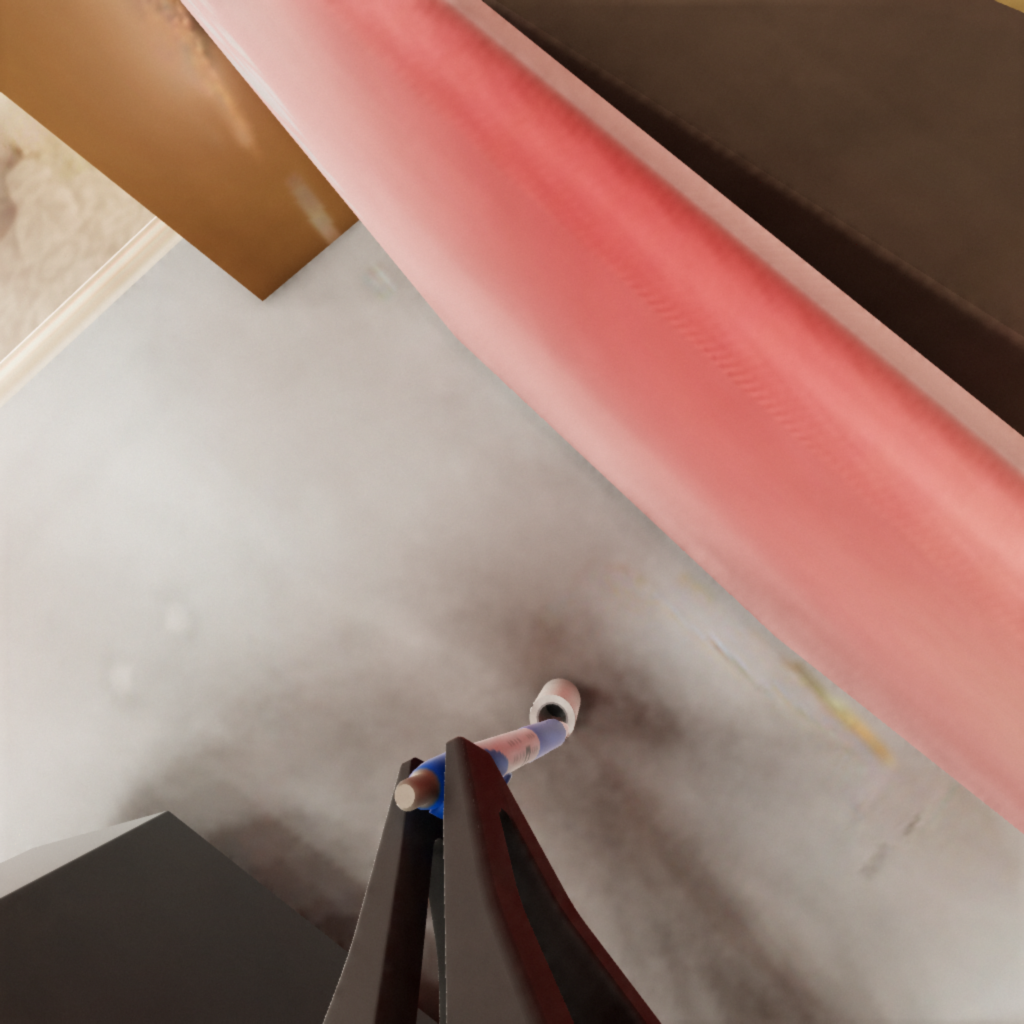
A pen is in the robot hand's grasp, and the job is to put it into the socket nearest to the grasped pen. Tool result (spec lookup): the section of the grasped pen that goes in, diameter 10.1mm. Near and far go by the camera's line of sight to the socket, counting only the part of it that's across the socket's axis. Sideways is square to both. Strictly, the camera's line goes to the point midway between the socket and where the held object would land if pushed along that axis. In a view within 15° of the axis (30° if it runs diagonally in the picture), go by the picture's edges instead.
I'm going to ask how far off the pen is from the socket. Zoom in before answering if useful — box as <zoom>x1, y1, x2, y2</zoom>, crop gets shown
<zoom>480, 660, 610, 790</zoom>
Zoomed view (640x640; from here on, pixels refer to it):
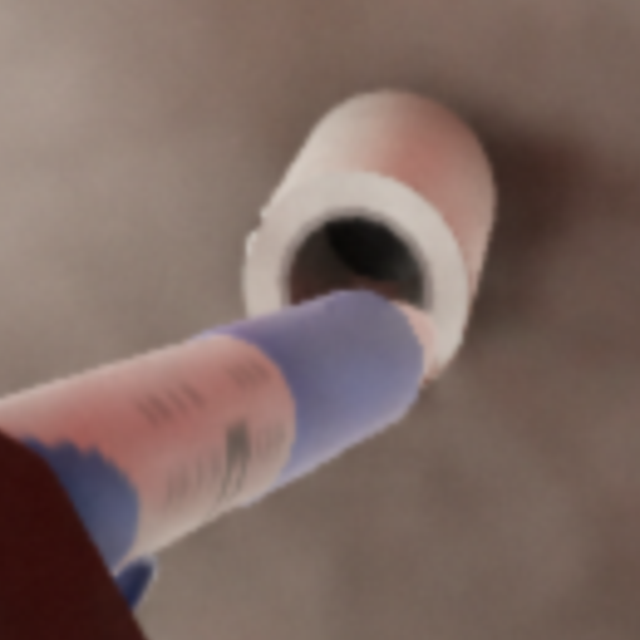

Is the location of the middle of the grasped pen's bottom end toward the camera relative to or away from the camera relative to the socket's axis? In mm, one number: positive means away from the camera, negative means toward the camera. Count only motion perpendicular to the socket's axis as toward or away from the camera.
-5

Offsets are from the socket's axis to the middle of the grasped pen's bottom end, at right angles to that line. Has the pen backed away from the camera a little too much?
No

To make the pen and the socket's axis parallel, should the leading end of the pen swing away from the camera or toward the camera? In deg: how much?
toward, 7°

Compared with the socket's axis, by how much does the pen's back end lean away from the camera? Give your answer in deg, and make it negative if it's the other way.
-7
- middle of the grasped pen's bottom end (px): (413, 336)
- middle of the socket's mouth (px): (355, 287)
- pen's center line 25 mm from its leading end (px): (347, 366)
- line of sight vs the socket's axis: 16°
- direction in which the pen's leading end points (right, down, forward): [0.29, 0.29, 0.91]
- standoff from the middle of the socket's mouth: 26 mm
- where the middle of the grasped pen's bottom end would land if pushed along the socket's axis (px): (437, 260)
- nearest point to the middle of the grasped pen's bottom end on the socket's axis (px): (322, 366)
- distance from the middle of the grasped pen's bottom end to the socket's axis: 8 mm
